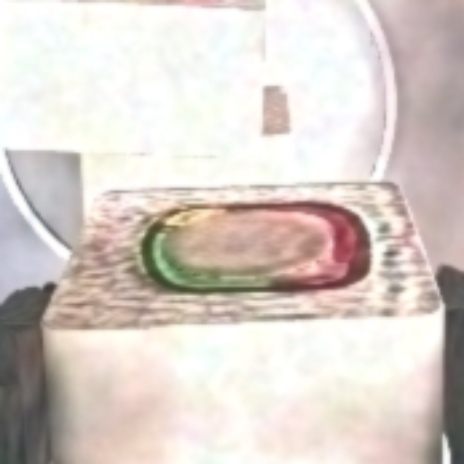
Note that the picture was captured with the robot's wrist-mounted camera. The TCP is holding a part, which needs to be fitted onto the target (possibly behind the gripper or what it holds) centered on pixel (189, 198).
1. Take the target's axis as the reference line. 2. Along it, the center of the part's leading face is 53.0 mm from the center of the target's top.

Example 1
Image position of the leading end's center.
[251, 263]

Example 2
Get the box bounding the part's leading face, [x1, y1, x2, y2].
[100, 179, 397, 344]

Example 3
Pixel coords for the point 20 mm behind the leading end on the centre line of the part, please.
[251, 340]

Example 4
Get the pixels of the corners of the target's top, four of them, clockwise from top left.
[80, 145], [289, 132], [296, 251], [89, 264]

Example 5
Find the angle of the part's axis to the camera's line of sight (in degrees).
24

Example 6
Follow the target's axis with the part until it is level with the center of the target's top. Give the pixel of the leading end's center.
[244, 154]

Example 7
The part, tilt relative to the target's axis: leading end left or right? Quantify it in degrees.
1 degree right

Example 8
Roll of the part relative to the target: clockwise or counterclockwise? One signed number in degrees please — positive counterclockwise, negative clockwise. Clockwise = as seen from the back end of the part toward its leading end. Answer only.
-1

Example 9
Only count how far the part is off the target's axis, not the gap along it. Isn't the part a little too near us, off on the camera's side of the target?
Yes

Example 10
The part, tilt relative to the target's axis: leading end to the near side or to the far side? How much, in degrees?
4 degrees to the near side

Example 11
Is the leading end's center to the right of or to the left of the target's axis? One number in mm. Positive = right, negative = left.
9

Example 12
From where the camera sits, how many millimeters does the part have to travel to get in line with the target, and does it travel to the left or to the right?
9 mm, to the left
